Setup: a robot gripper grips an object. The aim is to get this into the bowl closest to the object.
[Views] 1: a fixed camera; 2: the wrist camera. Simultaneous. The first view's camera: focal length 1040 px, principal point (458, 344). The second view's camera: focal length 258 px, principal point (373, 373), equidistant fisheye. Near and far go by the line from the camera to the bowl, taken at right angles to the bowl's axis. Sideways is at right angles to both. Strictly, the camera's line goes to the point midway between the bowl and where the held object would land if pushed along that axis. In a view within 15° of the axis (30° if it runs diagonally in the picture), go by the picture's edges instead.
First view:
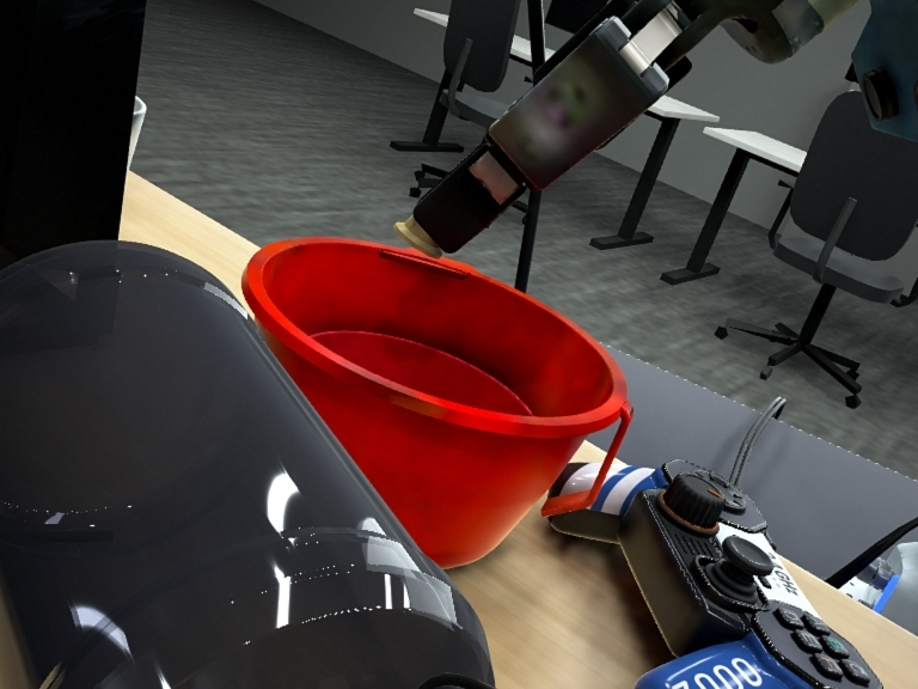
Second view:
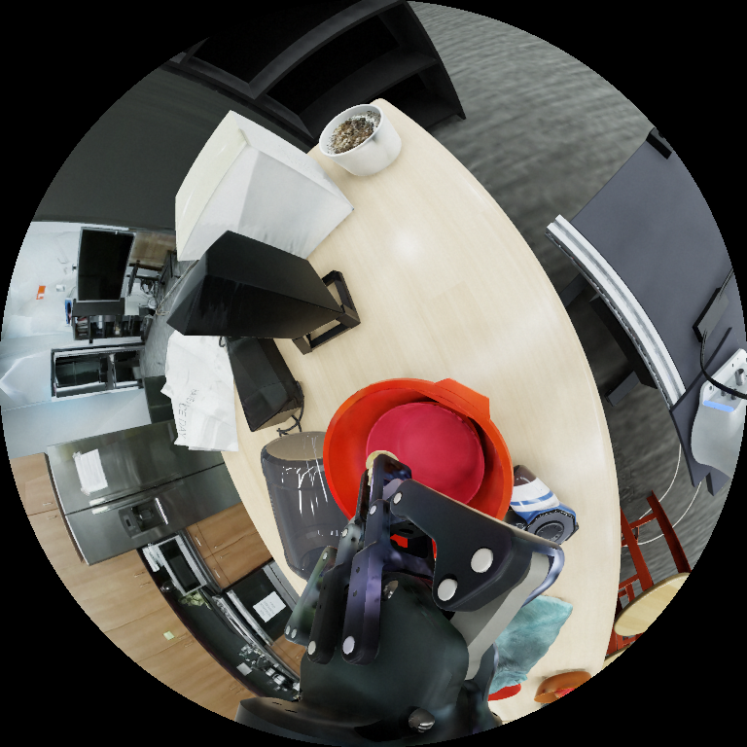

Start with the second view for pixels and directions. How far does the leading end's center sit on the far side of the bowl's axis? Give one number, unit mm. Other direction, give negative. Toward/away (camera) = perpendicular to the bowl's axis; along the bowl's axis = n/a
-14.3

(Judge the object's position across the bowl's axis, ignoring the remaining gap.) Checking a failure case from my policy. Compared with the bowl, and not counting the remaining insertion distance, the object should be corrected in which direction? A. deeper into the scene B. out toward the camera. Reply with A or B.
A

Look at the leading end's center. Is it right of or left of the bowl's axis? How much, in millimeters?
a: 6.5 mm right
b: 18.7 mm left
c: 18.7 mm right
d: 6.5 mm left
b

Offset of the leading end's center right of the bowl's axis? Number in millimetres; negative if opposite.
-18.7
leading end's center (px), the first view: (416, 242)
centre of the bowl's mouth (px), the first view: (441, 320)
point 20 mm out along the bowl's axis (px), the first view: (459, 271)
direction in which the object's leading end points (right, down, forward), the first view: [-0.56, 0.78, 0.26]
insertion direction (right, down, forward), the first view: [-0.32, 0.88, 0.36]
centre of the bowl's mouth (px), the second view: (404, 483)
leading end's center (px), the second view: (383, 465)
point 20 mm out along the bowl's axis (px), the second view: (392, 497)
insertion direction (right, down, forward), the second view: [0.49, -0.10, 0.87]
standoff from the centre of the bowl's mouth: 20.5 mm
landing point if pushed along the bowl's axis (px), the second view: (396, 452)
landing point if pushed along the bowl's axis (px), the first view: (400, 291)

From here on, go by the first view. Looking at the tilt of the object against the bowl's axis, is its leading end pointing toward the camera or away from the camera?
toward
